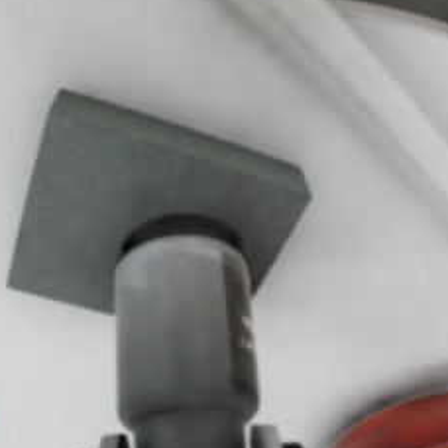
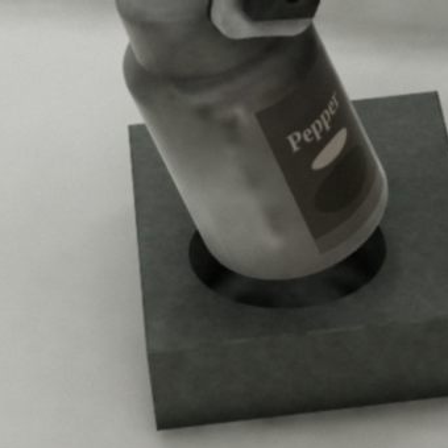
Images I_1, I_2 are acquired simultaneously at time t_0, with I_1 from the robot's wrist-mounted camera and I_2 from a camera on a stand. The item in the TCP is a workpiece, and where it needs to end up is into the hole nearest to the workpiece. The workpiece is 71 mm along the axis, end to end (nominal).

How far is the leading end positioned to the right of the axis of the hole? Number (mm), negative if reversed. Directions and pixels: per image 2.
2.8

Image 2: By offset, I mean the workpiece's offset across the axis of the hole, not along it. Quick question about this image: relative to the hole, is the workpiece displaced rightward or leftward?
It's displaced rightward.

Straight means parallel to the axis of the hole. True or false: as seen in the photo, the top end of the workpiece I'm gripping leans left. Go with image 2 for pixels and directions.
True

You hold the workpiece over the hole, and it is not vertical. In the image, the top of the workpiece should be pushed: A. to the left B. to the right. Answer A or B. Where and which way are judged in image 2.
B

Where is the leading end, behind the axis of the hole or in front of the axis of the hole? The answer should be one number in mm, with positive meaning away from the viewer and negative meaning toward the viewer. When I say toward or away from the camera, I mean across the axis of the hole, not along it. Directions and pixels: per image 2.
1.7

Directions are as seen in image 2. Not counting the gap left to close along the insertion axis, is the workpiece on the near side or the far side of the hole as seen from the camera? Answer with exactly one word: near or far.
far

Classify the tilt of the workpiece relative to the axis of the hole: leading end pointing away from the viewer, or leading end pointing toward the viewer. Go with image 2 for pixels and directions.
away
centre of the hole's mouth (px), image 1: (181, 263)
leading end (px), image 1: (180, 270)
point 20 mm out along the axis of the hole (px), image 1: (183, 301)
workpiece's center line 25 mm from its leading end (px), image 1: (184, 335)
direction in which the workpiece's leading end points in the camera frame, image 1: [-0.06, -0.83, 0.56]
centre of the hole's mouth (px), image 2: (287, 248)
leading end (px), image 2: (297, 213)
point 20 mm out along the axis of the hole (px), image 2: (280, 173)
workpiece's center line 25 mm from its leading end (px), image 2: (261, 132)
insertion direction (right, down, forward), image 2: [0.05, 0.80, 0.59]
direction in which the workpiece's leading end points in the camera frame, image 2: [0.29, 0.68, 0.68]
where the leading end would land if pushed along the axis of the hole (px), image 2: (300, 243)
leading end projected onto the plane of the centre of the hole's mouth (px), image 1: (180, 256)

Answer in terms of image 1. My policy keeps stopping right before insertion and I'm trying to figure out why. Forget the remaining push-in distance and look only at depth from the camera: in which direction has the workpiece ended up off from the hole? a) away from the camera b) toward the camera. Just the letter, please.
b

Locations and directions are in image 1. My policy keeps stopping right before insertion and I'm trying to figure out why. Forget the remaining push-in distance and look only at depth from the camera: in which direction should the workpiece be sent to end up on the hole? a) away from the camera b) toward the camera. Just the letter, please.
a
